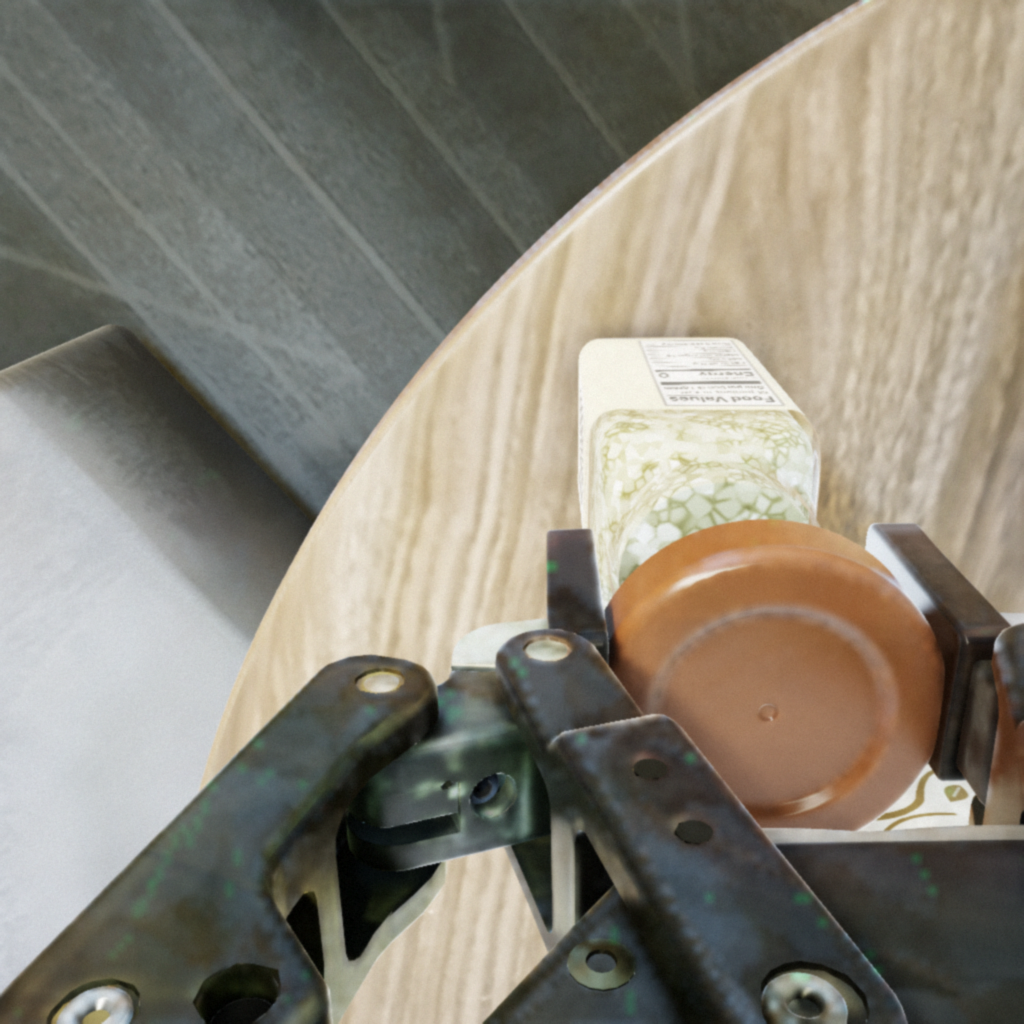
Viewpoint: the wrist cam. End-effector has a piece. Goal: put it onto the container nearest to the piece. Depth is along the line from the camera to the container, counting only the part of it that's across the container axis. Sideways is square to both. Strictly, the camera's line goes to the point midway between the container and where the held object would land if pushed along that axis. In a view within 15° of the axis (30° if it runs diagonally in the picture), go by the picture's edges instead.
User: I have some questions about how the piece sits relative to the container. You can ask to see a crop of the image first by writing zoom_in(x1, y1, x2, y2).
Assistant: zoom_in(470, 340, 1010, 880)
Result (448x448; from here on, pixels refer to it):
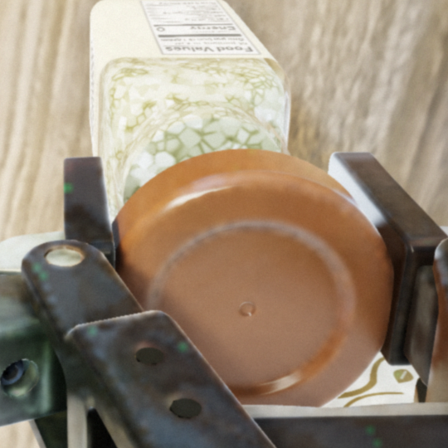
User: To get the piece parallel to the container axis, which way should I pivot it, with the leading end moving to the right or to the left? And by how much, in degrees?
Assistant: 0°
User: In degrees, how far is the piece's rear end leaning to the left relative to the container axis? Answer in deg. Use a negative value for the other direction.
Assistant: 0
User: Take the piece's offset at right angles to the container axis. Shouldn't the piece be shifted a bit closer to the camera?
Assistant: No
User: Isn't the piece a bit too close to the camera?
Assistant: Yes
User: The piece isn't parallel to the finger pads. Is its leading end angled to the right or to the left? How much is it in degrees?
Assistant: 1° right
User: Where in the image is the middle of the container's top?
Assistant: (208, 199)
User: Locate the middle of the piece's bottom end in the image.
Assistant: (234, 275)
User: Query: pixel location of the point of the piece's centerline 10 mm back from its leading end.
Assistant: (246, 306)
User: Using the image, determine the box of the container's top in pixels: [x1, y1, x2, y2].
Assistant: [117, 114, 301, 280]
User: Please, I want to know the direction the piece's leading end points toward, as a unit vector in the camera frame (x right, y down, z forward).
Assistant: [0.03, -0.34, 0.94]
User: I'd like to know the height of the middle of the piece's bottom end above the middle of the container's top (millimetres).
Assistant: 35
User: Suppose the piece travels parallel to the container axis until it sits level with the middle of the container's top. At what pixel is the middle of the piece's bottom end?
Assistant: (202, 190)
